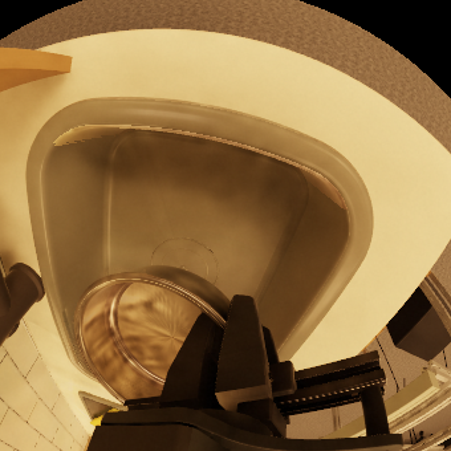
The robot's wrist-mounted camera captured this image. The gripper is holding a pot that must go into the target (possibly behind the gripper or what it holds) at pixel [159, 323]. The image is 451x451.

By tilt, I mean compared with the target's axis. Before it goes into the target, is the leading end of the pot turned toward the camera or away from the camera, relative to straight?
away
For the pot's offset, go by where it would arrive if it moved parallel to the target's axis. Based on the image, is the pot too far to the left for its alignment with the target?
No
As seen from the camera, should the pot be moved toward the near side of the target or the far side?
far
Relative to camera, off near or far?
Near
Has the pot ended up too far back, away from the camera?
No
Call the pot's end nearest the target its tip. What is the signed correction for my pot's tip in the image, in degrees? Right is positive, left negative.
-12°
